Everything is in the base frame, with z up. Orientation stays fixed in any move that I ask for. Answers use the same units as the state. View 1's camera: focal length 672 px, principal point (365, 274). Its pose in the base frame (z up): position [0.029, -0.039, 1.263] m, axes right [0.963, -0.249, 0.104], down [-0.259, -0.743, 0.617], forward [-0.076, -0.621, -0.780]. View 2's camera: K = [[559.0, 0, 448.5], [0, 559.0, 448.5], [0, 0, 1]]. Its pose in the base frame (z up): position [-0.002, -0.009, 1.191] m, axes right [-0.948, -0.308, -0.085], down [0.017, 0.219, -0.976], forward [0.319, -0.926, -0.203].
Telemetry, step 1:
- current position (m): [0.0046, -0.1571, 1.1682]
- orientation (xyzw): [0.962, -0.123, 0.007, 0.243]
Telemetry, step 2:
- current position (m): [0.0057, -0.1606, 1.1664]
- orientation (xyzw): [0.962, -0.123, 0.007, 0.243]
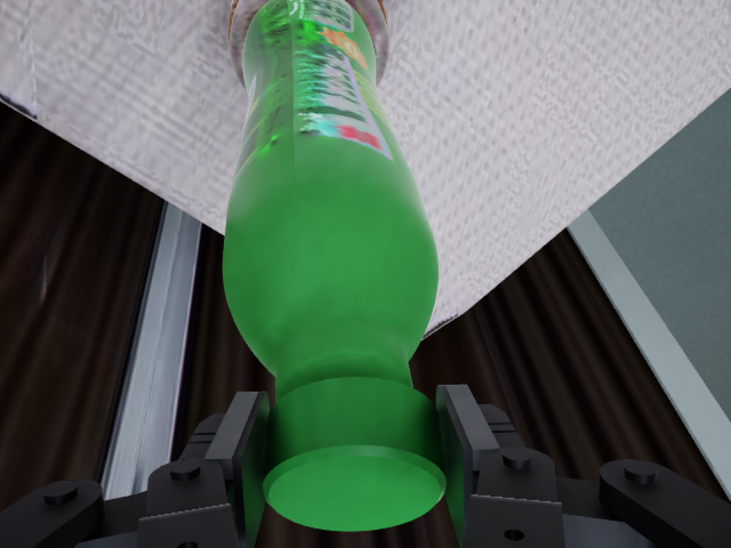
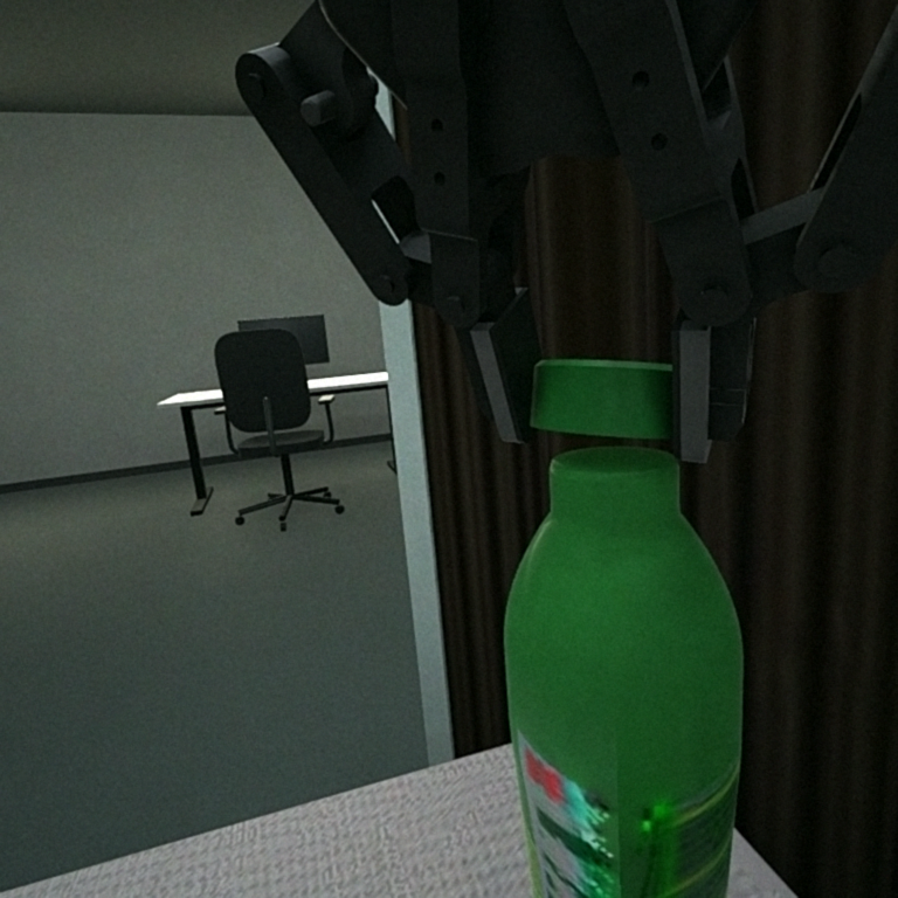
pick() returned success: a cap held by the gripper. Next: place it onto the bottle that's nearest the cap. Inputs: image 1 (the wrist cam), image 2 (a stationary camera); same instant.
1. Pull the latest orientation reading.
[0.962, -0.123, 0.007, 0.243]
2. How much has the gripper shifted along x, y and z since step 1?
[0.0011, -0.0035, -0.0018]
